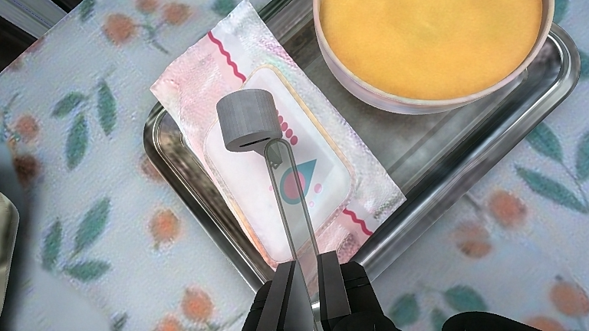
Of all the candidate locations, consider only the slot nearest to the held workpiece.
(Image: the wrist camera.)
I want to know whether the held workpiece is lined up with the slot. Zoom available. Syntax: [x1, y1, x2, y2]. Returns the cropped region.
[220, 90, 350, 220]
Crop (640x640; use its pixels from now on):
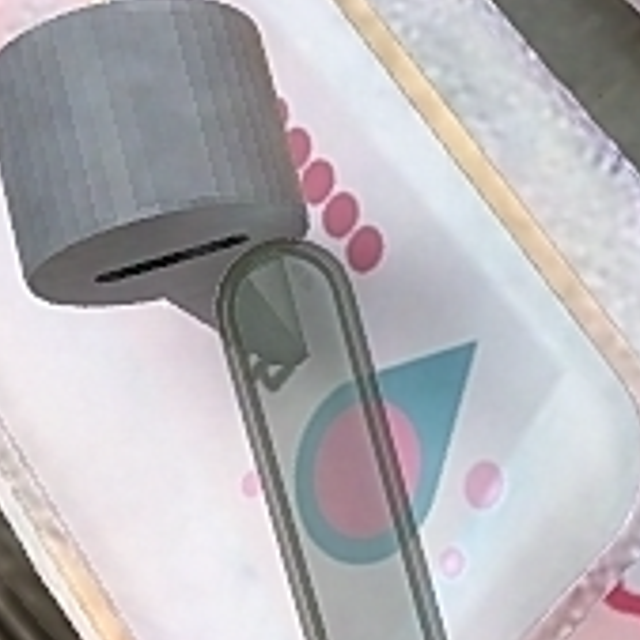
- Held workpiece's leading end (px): [265, 241]
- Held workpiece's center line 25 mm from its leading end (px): [361, 577]
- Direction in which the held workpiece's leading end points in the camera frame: [-0.27, -0.96, -0.01]
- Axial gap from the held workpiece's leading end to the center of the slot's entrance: 1 mm
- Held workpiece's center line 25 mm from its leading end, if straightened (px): [356, 584]
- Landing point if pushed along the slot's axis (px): [264, 234]
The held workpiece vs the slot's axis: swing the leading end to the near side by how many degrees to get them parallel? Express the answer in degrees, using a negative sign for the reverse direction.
-10.3
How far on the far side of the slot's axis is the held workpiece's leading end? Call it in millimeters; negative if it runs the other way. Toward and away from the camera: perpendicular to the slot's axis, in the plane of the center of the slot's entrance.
-1
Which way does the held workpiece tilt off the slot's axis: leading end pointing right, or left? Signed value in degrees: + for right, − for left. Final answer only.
-1.4
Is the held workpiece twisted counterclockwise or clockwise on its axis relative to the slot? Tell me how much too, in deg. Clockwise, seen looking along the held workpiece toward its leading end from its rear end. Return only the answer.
Counterclockwise, 18.6 degrees
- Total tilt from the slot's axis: 10.4 degrees
